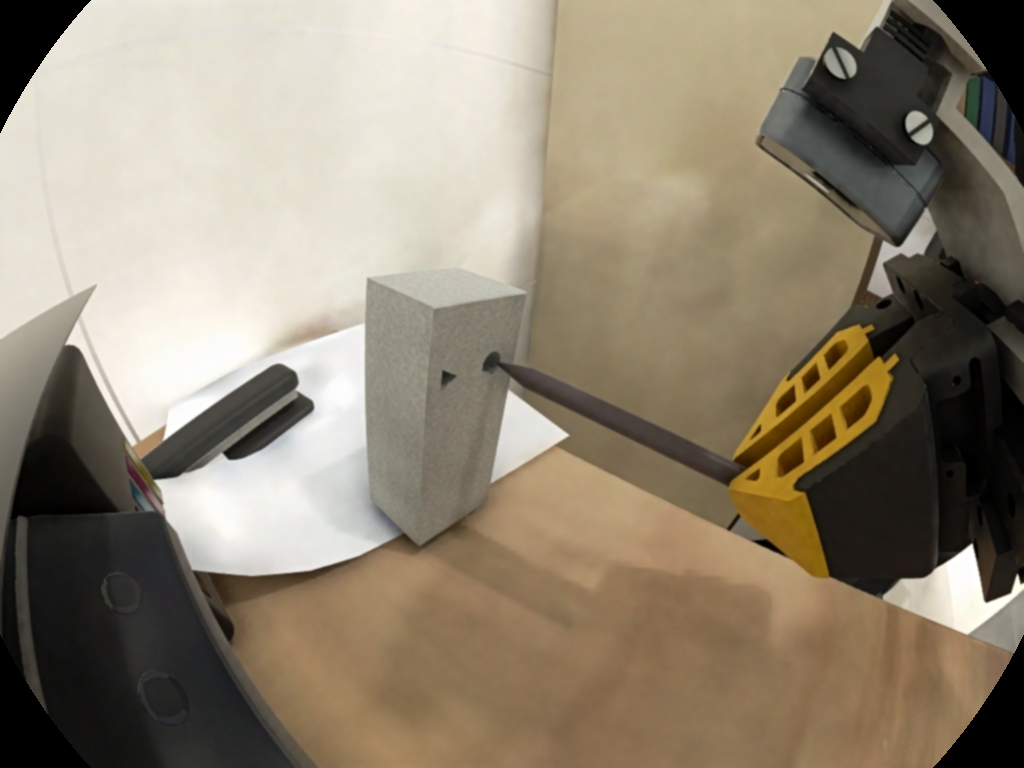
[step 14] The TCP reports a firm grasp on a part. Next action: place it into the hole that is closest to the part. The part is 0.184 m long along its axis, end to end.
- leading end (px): (496, 362)
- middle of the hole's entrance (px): (491, 363)
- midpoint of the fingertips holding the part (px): (733, 483)
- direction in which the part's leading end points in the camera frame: [-0.84, -0.41, 0.37]
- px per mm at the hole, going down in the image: 2.7
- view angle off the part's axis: 65°
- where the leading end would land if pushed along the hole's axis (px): (495, 362)
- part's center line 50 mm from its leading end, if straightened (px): (614, 424)
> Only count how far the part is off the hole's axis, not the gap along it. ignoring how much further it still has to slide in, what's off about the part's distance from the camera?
it's too far
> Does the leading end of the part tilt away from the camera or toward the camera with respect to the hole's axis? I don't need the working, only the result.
toward
